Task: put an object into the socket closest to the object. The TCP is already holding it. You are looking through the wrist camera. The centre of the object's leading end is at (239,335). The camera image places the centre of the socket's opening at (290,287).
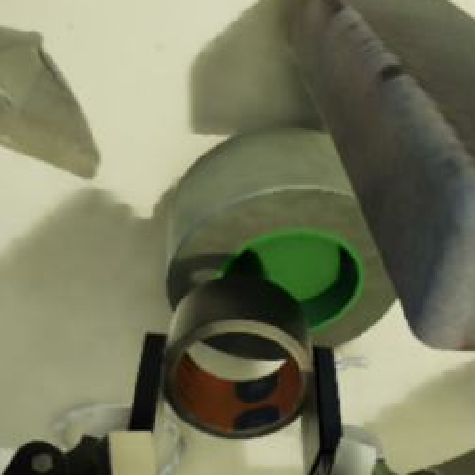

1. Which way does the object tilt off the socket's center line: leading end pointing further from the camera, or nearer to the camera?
further

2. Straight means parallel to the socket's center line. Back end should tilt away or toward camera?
away

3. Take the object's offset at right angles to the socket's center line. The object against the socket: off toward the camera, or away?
toward the camera

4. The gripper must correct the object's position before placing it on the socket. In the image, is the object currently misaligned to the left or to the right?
To the left

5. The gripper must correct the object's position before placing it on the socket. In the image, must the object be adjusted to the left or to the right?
To the right

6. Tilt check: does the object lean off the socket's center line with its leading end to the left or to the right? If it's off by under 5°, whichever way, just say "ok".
ok
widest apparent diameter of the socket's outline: 140 px
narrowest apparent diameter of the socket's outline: 97 px
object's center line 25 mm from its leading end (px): (238,384)
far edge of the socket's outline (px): (294,331)
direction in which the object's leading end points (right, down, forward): [0.01, -0.58, 0.81]
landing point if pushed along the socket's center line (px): (234,290)
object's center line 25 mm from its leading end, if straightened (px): (246,399)
